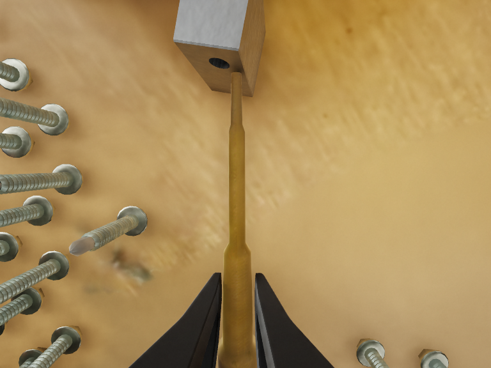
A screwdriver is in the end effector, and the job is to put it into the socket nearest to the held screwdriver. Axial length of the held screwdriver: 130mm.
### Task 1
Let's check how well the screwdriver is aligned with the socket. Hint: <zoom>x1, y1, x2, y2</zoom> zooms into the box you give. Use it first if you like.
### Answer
<zoom>180, 30, 310, 160</zoom>
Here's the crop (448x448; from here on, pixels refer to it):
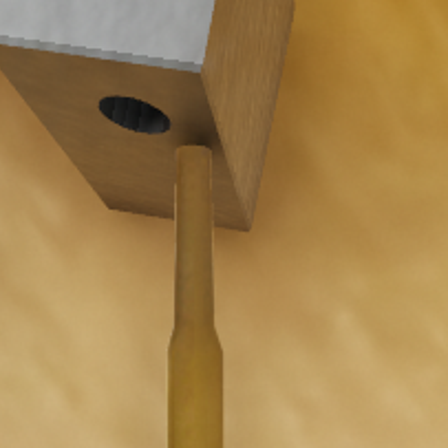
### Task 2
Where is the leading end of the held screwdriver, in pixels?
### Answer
(193, 150)
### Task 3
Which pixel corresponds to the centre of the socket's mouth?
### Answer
(134, 115)
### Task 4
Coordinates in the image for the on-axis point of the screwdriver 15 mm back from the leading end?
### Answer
(194, 306)
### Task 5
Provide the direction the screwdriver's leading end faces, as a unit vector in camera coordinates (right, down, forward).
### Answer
[0.00, -0.98, -0.18]
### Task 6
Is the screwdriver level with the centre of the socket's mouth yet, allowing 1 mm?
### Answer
yes
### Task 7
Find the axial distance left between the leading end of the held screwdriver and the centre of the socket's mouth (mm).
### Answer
0.7
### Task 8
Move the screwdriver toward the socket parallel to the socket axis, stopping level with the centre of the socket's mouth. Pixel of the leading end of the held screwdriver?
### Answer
(194, 144)
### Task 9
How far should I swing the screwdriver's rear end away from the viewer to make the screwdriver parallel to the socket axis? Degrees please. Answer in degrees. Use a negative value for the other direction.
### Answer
-4.5
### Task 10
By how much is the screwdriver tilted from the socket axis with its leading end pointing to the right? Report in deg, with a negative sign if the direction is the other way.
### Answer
-12.1
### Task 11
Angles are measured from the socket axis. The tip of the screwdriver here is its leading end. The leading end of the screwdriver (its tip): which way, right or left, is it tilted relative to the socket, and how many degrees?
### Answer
Left, 12.1°
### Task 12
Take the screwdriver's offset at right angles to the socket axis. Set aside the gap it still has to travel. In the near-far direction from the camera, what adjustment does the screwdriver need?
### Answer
Move it nearer the camera.
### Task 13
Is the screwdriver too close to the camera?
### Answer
No.
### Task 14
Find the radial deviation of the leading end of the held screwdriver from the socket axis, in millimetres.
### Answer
6.8
